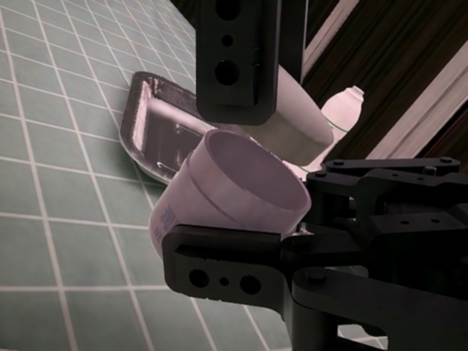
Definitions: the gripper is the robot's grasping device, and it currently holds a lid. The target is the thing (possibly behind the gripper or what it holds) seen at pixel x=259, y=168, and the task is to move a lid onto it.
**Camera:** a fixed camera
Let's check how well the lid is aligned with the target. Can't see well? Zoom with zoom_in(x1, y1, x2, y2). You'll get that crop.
zoom_in(100, 60, 350, 310)
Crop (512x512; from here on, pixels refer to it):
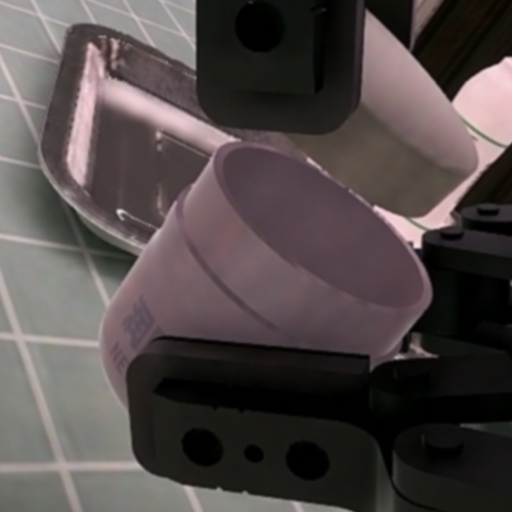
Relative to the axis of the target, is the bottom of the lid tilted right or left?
left
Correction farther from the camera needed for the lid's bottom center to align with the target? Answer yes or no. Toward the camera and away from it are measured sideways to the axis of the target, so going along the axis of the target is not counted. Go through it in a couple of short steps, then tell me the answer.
Bottom at [321, 100], target at [326, 221]
Gap along the axis ≈ 16.1 mm
Pushed straight on, it lands at [271, 173]
Its miss has a component of 8.4 px farther from the camera
Scale that way ≈ 2.08 px/mm
Offset = 8.4 / 2.08 = 4.0 mm
=> no
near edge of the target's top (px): [298, 270]
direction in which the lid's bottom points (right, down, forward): [-0.66, 0.63, 0.41]
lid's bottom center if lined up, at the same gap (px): [379, 148]
